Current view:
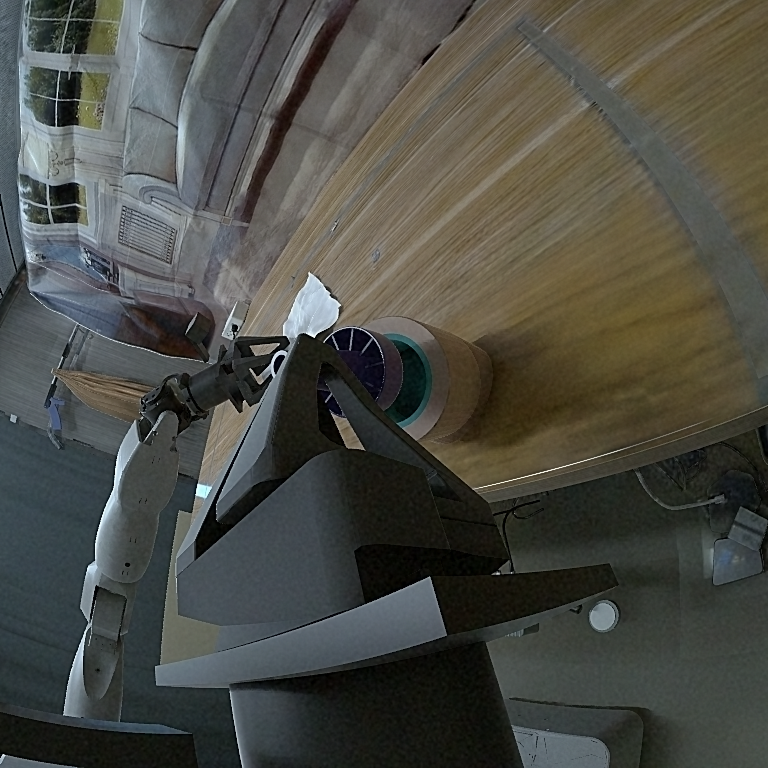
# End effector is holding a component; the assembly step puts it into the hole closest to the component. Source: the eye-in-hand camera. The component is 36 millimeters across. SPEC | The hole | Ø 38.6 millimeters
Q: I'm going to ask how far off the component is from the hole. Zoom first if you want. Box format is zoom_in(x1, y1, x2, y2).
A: zoom_in(290, 270, 480, 460)
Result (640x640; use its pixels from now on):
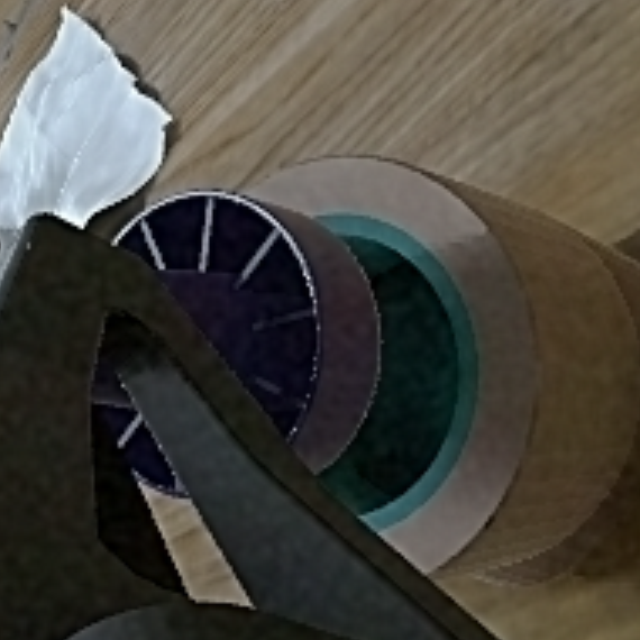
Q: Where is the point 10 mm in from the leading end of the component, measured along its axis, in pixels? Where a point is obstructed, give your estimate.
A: (219, 345)
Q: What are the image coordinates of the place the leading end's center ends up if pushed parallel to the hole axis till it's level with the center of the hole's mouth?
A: (334, 355)
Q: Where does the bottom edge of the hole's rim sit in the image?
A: (320, 518)
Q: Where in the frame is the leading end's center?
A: (267, 350)
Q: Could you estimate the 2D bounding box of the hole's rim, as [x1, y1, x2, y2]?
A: [214, 233, 459, 518]
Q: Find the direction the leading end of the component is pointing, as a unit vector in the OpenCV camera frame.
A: [0.54, 0.03, 0.84]
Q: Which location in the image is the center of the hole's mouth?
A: (330, 376)
